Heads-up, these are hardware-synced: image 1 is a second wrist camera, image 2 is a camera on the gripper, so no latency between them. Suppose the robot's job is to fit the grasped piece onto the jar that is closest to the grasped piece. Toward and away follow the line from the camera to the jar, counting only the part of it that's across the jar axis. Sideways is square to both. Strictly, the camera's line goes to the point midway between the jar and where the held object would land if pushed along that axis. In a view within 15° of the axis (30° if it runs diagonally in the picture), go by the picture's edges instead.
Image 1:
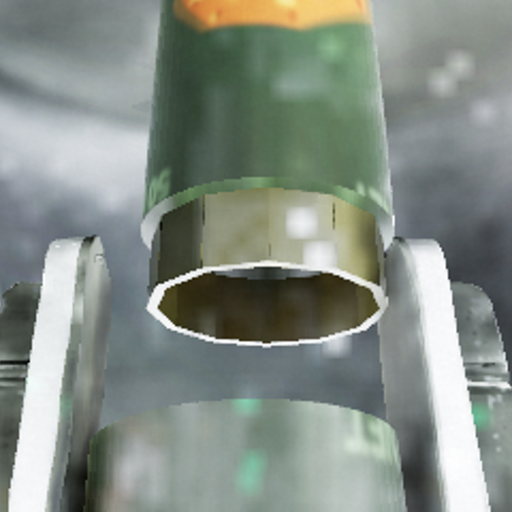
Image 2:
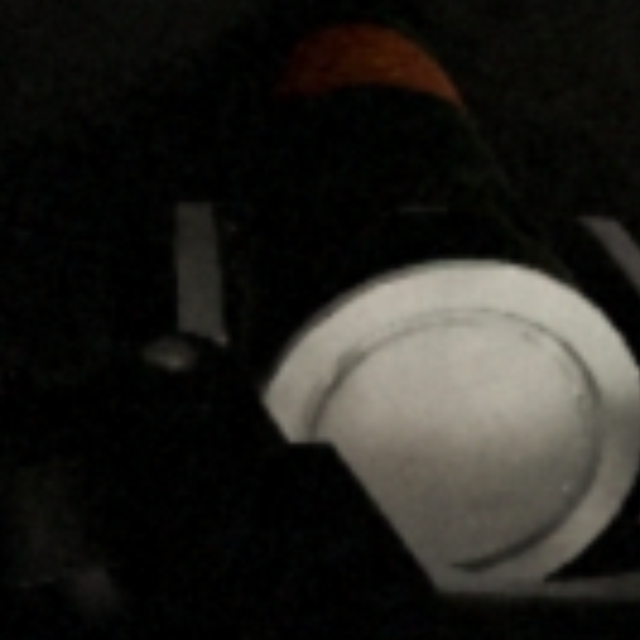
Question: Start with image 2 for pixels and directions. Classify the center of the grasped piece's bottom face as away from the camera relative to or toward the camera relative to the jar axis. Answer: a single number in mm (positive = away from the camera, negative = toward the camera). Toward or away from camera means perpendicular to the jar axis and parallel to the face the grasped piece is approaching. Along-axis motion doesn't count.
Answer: -7

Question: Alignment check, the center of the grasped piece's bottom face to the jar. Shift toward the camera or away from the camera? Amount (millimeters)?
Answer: 7 mm away

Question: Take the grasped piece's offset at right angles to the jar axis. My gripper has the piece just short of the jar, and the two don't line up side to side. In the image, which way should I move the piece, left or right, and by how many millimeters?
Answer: Right, 1 mm

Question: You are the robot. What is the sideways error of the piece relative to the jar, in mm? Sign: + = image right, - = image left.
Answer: -1 mm

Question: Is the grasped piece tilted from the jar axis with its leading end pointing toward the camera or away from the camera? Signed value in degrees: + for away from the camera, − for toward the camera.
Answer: 3

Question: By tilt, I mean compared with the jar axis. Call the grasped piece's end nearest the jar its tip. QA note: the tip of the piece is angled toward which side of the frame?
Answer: Left

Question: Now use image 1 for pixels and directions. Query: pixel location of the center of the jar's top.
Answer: (268, 309)

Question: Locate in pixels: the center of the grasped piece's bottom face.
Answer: (243, 449)

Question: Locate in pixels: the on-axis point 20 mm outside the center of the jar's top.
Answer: (267, 452)

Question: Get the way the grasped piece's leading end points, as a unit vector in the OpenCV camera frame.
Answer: [-0.03, -0.79, 0.62]

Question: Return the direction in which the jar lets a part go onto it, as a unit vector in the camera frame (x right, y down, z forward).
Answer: [0.01, -0.83, 0.56]

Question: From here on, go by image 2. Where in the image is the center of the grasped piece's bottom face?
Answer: (417, 379)

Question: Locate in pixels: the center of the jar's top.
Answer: (409, 335)

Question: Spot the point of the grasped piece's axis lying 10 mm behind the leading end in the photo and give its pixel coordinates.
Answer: (438, 425)

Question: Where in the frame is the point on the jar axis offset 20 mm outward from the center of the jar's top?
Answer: (438, 423)

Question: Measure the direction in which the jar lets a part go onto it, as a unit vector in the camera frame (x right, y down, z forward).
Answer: [0.02, -0.47, 0.88]

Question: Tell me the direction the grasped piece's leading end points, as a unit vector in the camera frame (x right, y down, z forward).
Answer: [-0.02, -0.40, 0.91]

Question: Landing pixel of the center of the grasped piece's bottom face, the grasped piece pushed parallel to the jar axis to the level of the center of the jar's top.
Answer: (390, 292)

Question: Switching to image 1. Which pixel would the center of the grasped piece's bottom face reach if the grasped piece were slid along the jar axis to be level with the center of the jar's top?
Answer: (246, 294)

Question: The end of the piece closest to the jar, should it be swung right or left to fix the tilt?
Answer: It should be swung right.

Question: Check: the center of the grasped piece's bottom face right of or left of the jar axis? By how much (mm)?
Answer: 3 mm left

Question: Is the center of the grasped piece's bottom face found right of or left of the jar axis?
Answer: Left
